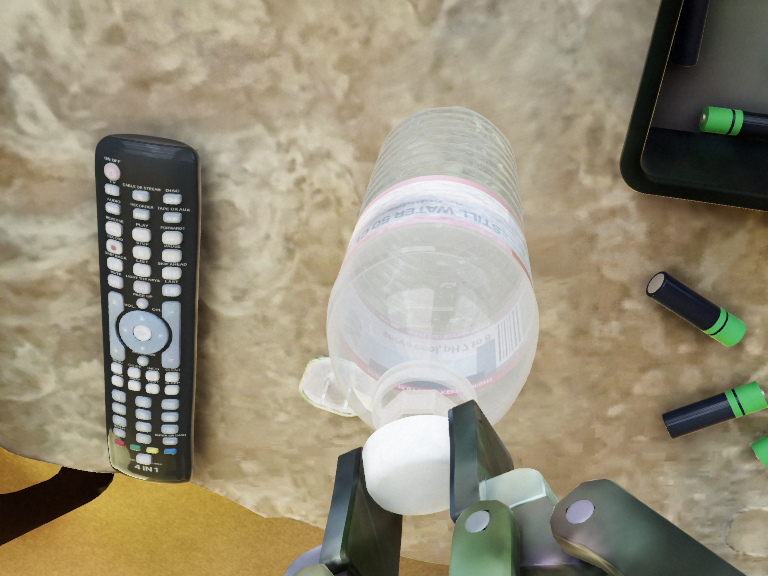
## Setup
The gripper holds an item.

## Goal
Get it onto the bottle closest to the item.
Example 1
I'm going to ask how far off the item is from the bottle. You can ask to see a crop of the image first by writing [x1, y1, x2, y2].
[310, 350, 510, 550]
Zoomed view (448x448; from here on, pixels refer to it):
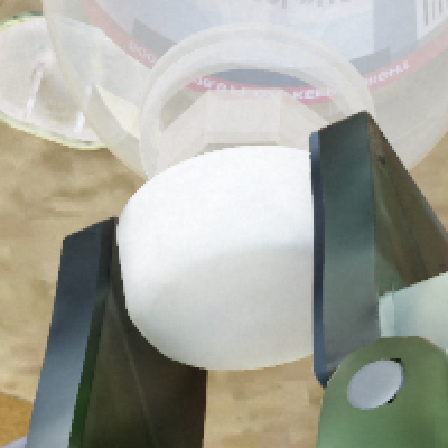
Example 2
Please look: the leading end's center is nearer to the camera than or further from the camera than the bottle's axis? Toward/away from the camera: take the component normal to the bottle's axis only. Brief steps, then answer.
Leading end at (240,221), bottle at (247,203)
Gap along the axis ≈ 5.4 mm
Pushed straight on, it lands at (244,188)
Its miss has a component of 14.9 px nearer to the camera
Scale that way ≈ 6.99 px/mm
Offset = 14.9 / 6.99 = 2.1 mm
=> Nearer
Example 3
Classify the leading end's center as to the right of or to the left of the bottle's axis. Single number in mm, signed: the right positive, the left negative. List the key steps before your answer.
Leading end at (240,221), bottle at (247,203)
Gap along the axis ≈ 5.4 mm
Pushed straight on, it lands at (244,188)
Its miss has a component of 4.9 px to the left
Scale that way ≈ 9.06 px/mm
Offset = 4.9 / 9.06 = 0.5 mm
=> -0.5
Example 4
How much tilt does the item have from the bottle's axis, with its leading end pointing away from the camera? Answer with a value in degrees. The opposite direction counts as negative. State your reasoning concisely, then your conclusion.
Leading end at (240,221)
10 mm back along its center line: (254,301)
If it were straight, that would be at (234,286)
The difference has a component of 16.3 px further from the camera
At about 7.23 px/mm, that's 16.3 / 7.23 = 2.3 mm
Its back end leans asin(2.3 / 10) = 13° that way, so its leading end points nearer to the camera
=> -13
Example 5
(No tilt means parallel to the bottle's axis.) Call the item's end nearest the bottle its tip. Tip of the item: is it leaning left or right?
Left.
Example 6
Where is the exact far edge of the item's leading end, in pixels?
(228,291)
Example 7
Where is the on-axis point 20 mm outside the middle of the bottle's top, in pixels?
(235,335)
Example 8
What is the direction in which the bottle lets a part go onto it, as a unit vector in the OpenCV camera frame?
[0.10, -0.49, 0.86]
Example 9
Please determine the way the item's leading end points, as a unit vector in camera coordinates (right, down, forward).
[-0.11, -0.68, 0.72]
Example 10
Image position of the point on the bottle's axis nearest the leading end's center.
(244,237)
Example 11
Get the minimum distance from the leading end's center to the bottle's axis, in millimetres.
2.2 mm
